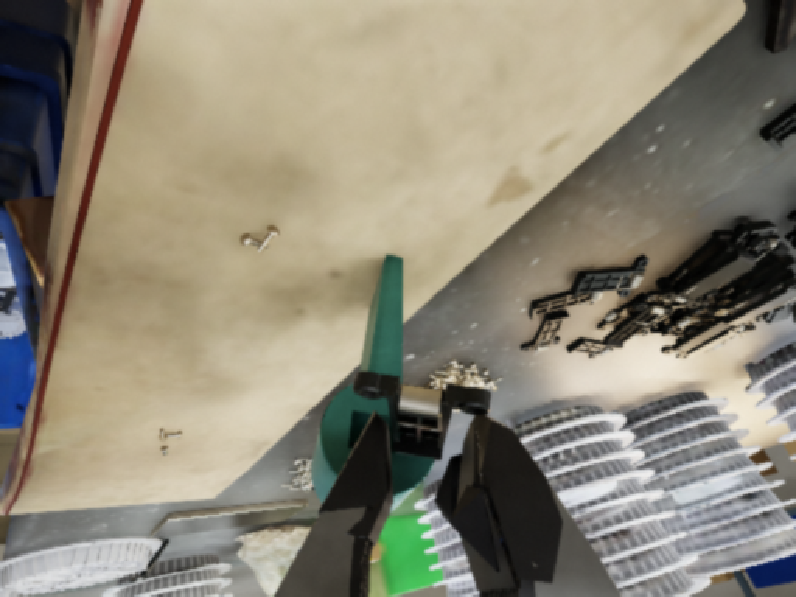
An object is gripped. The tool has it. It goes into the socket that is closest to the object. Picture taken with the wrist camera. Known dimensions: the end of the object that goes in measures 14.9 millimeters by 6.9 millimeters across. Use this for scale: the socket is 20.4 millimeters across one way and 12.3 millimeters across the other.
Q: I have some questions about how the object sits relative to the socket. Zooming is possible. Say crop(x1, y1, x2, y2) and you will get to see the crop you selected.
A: crop(310, 330, 530, 550)
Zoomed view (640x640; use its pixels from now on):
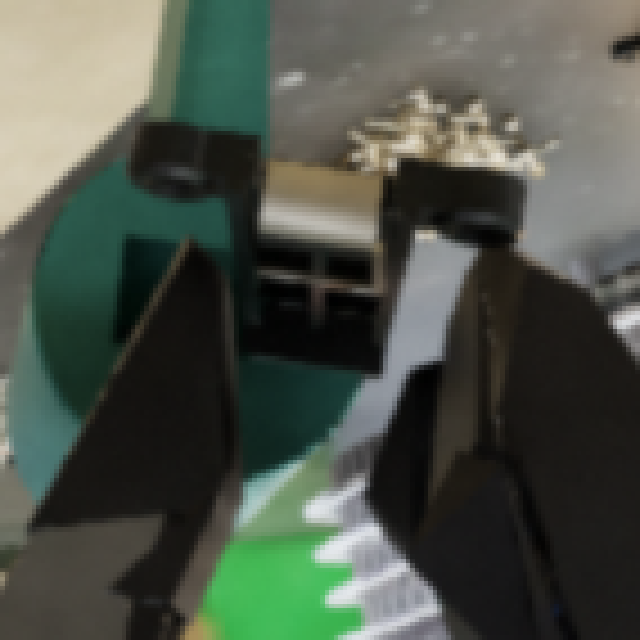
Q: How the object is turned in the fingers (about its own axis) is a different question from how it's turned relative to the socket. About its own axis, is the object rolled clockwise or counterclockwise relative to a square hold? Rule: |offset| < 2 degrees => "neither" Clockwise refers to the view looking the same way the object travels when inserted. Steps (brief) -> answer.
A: Across its leading end, its midline runs from (247, 324) to (385, 346)
Square in the fingers, that would run from (246, 334) to (385, 336)
So it's rolled about 8° clockwise
=> clockwise
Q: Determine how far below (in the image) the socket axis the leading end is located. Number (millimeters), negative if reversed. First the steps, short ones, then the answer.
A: Leading end at (315, 335), socket at (207, 299)
Gap along the axis ≈ 8.2 mm
Pushed straight in, it lands at (297, 359)
Its miss has a component of 53.7 px down in the image
Scale that way ≈ 8.82 px/mm
Offset = 53.7 / 8.82 = 6.1 mm
=> 6.1
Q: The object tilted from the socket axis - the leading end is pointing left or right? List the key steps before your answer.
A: Leading end at (315, 335)
30 mm back along its center line: (319, 260)
If it were straight, that would be at (401, 224)
The difference has a component of 81.1 px left
At about 10.96 px/mm, that's 81.1 / 10.96 = 7.4 mm
Its rear end leans asin(7.4 / 30) = 14° that way, so its leading end points right
=> right
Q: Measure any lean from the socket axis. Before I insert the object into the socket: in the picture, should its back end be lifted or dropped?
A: Lifted
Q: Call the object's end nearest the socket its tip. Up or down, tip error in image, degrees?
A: Up 7°
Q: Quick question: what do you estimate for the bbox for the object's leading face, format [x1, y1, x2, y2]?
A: [242, 292, 389, 380]
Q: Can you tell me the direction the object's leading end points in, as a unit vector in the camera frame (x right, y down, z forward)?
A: [0.03, 0.50, 0.87]
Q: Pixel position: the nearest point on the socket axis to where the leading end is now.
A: (222, 272)
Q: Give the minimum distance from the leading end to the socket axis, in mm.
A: 12.0 mm
